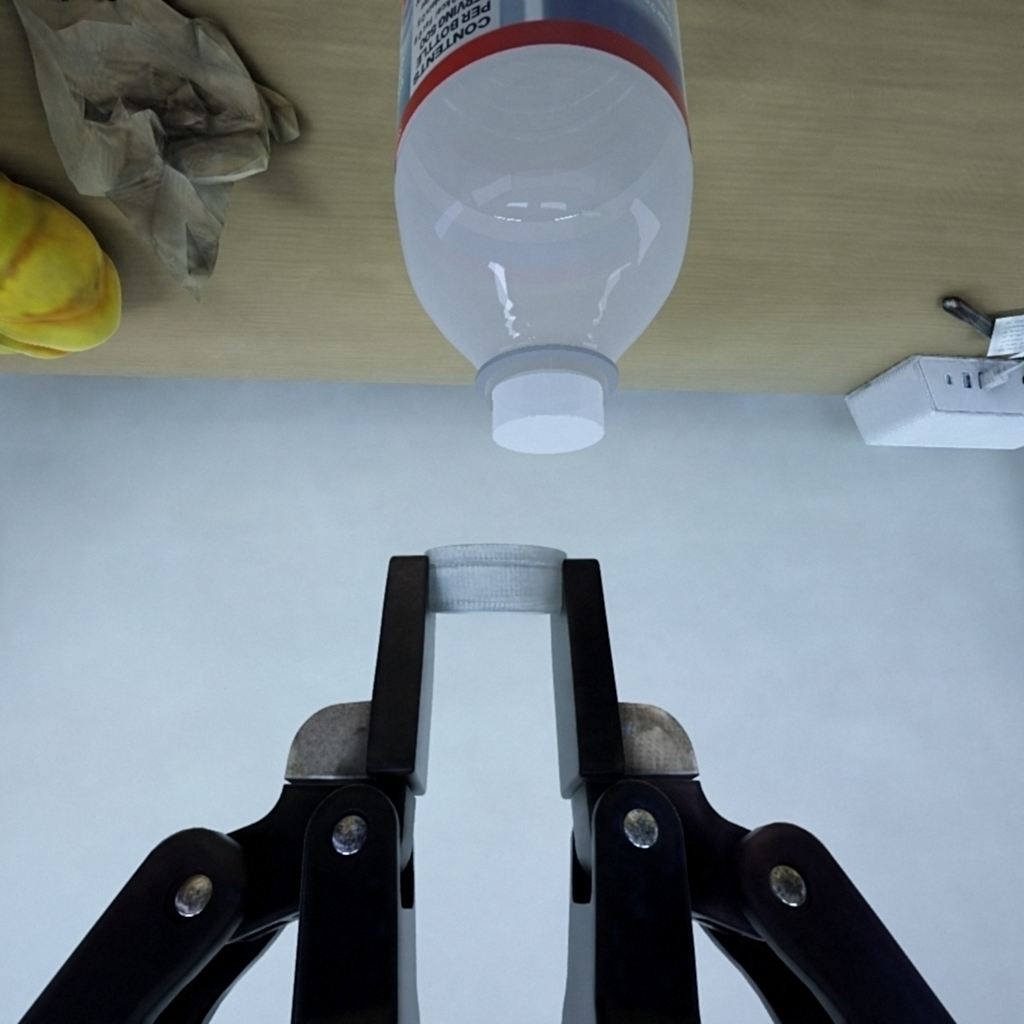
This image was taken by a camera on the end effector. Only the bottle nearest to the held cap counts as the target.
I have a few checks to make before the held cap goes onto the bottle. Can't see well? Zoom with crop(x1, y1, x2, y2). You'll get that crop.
crop(310, 330, 660, 680)
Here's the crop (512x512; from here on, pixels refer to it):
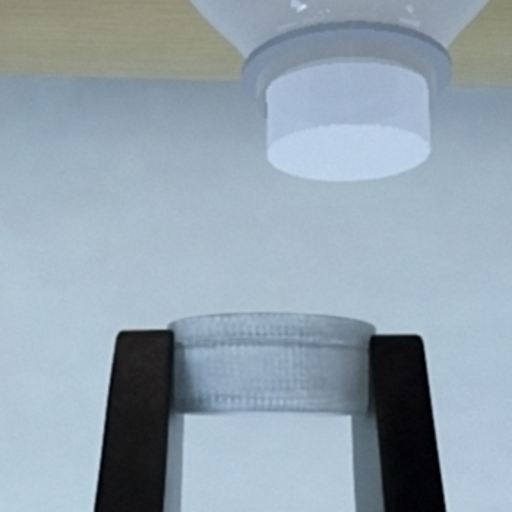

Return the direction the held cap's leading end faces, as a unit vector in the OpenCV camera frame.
[0.00, -0.98, 0.21]

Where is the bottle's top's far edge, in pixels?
(344, 182)

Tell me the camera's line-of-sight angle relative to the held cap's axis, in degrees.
82°

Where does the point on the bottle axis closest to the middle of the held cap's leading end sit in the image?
(352, 322)

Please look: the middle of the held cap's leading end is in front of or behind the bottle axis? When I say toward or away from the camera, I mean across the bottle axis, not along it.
behind

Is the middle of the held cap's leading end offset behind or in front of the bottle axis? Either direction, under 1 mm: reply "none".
behind

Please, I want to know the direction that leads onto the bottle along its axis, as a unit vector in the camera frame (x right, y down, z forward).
[-0.01, -0.98, 0.22]

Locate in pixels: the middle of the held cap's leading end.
(271, 327)

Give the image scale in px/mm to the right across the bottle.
7.3

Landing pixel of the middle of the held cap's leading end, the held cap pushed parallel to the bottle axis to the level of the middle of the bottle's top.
(271, 167)

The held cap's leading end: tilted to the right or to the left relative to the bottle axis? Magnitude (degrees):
right, 1°

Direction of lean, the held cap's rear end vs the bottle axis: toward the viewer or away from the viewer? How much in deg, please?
away, 1°

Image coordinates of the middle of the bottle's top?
(348, 156)

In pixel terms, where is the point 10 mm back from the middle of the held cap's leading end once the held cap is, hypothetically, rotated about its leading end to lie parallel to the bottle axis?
(272, 402)

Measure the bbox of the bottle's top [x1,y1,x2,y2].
[267, 124, 430, 182]

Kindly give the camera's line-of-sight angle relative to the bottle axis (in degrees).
70°

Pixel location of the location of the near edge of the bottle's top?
(351, 123)
